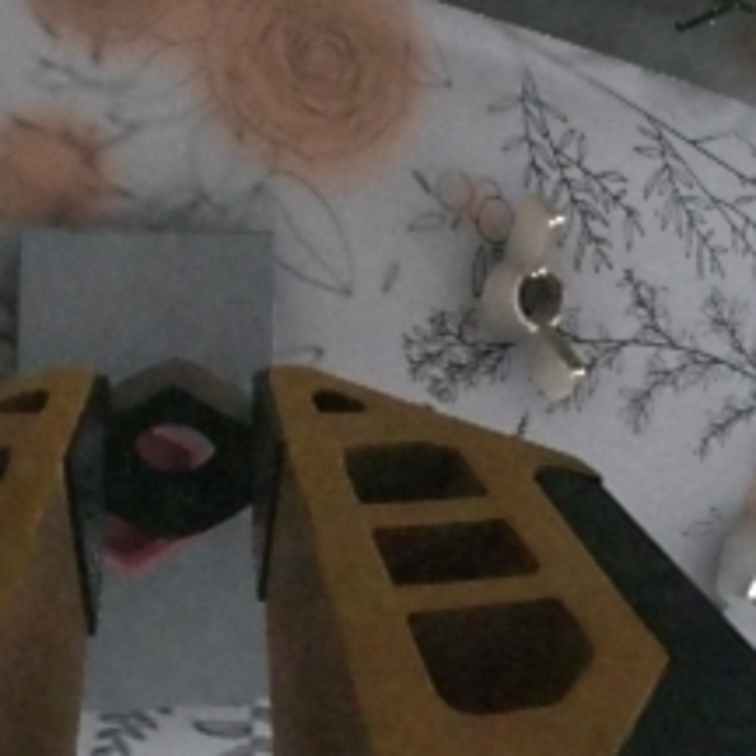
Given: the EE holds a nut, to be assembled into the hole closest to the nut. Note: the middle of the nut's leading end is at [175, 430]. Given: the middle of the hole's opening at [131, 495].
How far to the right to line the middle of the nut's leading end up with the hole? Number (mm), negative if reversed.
-1
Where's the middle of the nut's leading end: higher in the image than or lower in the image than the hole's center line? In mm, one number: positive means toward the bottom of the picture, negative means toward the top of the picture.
-15
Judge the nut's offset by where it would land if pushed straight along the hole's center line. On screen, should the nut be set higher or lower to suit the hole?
lower
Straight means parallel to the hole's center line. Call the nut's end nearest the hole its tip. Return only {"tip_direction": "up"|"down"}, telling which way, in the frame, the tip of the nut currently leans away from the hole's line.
{"tip_direction": "up"}
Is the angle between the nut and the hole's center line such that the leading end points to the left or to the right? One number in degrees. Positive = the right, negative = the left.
+12
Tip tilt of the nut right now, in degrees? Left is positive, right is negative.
-12°
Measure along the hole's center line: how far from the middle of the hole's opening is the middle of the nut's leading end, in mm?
Can't tell exactly from nearly end-on: about 22 to 36 mm. A side view would help.
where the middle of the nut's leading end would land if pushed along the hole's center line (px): [136, 400]
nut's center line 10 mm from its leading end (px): [173, 468]
